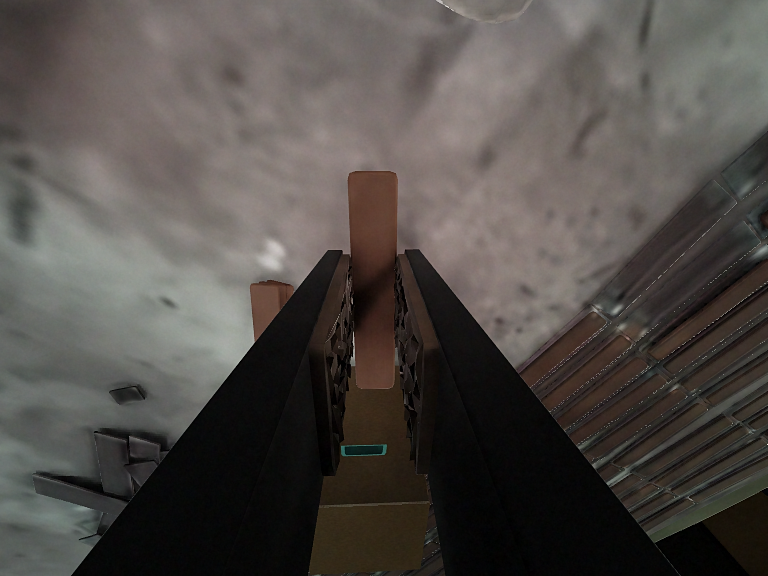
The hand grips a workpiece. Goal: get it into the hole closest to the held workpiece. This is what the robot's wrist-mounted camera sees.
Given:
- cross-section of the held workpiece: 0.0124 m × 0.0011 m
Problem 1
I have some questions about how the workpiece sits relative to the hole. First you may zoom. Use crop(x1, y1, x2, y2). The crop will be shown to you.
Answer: crop(230, 280, 520, 570)
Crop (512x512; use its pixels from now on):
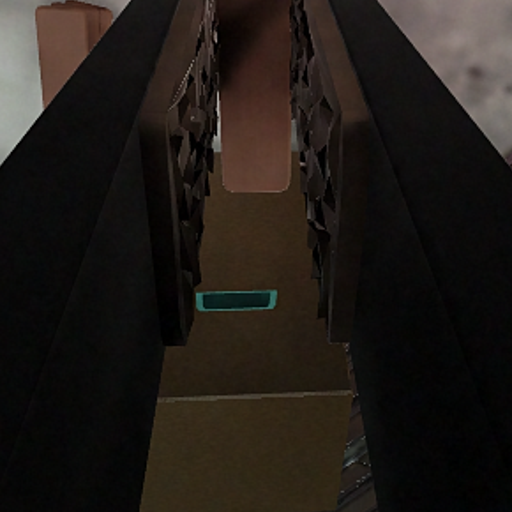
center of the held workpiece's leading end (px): (256, 192)
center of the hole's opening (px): (236, 300)
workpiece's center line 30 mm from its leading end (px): (254, 43)
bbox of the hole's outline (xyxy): [202, 291, 270, 309]
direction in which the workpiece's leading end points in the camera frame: [0.00, 0.93, 0.37]
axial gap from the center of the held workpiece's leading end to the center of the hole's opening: 33.0 mm
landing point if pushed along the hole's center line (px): (255, 310)
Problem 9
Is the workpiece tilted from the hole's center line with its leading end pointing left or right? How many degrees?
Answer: right, 0.9 deg
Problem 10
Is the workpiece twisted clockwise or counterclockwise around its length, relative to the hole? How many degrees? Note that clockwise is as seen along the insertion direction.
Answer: clockwise, 2.2 deg
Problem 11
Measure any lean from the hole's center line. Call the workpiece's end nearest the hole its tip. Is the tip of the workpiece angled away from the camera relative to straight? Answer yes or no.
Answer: no
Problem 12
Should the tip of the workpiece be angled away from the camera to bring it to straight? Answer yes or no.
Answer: yes
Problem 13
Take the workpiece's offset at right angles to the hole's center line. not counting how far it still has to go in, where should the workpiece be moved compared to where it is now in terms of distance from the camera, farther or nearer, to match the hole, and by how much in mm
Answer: farther, 2.3 mm
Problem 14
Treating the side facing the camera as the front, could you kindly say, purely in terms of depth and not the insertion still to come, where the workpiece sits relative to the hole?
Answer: In front of it
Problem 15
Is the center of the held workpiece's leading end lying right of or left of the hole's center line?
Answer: right
